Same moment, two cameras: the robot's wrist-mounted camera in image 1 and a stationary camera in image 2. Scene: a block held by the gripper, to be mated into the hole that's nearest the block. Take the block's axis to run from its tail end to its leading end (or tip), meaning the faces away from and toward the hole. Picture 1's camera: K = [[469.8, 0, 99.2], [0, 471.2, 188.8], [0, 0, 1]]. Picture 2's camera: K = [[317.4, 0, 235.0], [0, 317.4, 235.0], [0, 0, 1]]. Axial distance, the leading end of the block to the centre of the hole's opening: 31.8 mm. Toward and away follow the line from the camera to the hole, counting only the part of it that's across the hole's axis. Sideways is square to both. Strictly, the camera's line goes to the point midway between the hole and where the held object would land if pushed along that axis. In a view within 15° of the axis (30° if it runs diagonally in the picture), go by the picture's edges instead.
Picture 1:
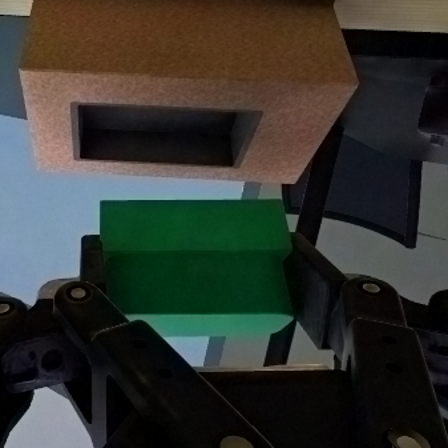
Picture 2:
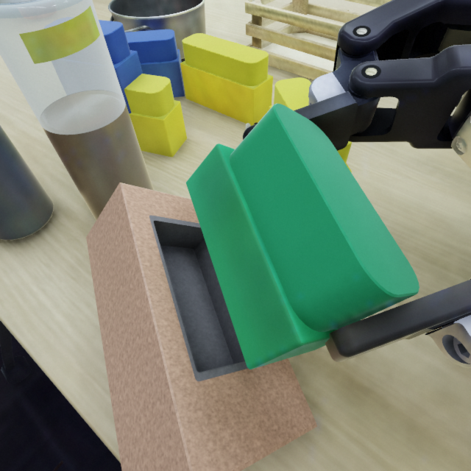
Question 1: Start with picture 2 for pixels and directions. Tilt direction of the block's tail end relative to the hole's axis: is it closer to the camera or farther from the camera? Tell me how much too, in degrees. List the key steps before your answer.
Leading end at [248, 262]
30 mm back along its center line: [317, 209]
If it were straight, that would be at [316, 204]
The difference has a component of 2.1 px closer to the camera
At about 1.16 px/mm, that's 2.1 / 1.16 = 1.8 mm
Its tail end leans asin(1.8 / 30) = 3° that way, so its leading end points farther from the camera
Answer: Closer, 3°
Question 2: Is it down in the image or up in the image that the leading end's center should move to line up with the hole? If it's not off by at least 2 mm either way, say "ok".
Up
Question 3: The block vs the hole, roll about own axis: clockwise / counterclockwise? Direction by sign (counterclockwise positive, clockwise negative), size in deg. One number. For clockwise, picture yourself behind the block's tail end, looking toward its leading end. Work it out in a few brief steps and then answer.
Across its leading end, its midline runs from [220, 189] to [286, 358]
Matched to the hole, that would run from [220, 189] to [285, 359]
So it's rolled about 1° counterclockwise
Answer: 1
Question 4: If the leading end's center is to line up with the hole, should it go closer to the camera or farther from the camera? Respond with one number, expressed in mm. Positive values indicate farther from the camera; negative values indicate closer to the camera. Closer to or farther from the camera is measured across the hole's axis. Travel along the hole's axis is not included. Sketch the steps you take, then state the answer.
Picture 2: leading end at [248, 262], hole at [206, 286]
Picture 1: leading end at [184, 220], hole at [160, 137]
Let g be the gap along the axis, d the offset away from picture 2's camera, and s the offset downward in picture 2
s ≈ 3.8 mm
In picture 2 it looks 15.5 mm out along the axis: 0.74 g + 0.67 d - 0.01 s = 15.5
In picture 1 it looks 30.7 mm out along the axis: 0.77 g - 0.59 d - 0.24 s = 30.7
Solving: g = 31.9 mm, d = -12.0 mm
Answer: 12.0
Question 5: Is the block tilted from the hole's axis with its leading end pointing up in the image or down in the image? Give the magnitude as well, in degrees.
Up, 2°
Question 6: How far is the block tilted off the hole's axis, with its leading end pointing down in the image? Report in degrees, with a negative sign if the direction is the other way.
-2
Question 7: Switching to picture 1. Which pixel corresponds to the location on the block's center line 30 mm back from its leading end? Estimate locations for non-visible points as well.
[193, 299]
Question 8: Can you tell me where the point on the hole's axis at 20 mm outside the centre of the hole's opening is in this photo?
[161, 179]
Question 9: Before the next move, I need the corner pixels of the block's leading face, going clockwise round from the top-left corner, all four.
[99, 200], [283, 199], [257, 237], [100, 239]
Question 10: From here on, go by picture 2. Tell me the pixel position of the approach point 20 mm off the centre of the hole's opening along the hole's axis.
[235, 260]
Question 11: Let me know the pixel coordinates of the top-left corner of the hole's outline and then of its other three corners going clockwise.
[153, 220], [211, 229], [262, 357], [197, 372]
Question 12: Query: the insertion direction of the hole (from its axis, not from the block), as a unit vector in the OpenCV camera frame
[-0.61, 0.59, 0.53]
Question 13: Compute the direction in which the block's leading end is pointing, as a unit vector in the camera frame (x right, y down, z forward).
[-0.60, 0.54, 0.58]
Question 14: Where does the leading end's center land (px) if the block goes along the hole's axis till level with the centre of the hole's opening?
[196, 307]
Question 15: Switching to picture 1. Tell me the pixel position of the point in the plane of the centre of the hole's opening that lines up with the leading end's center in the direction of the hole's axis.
[181, 152]
